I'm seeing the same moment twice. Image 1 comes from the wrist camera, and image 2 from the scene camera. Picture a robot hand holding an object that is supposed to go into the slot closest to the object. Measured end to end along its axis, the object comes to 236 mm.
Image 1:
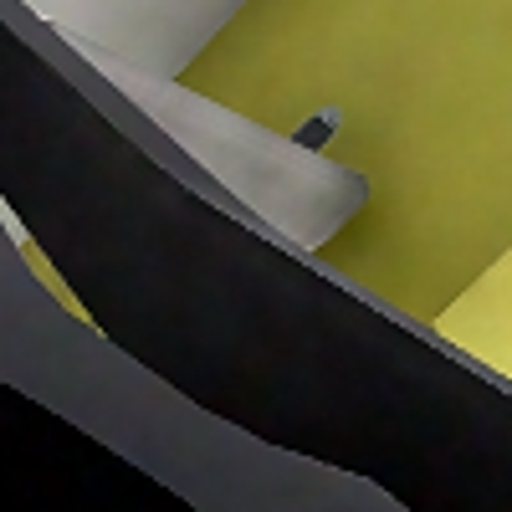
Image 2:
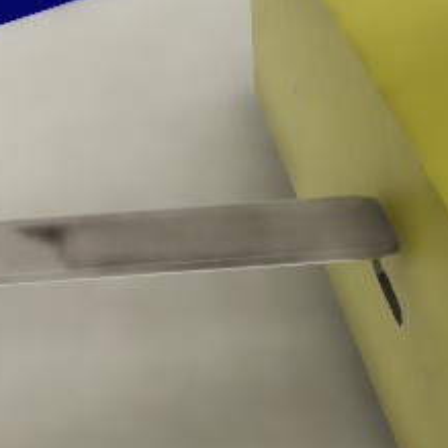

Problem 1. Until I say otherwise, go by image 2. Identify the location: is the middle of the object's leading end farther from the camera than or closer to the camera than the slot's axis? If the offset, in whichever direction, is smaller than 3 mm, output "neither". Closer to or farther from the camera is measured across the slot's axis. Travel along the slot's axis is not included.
Closer
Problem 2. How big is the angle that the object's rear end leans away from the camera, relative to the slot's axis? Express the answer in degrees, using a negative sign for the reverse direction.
-4
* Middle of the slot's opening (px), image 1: x=294, y=153
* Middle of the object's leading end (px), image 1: x=337, y=218
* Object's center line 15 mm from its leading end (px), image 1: x=256, y=182
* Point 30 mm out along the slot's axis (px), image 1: x=114, y=51
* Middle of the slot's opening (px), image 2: x=386, y=286
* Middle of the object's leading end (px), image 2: x=386, y=224
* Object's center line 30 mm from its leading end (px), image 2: x=139, y=242
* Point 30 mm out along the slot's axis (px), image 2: x=151, y=318
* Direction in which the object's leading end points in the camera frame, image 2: [1.00, -0.07, -0.04]
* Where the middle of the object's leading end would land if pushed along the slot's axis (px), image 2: x=389, y=224
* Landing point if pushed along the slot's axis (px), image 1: x=338, y=219
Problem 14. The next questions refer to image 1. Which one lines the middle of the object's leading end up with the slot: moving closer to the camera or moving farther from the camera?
Farther
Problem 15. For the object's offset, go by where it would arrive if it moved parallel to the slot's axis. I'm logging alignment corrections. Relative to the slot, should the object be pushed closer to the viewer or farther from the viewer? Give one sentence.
It should be pushed farther from the viewer.
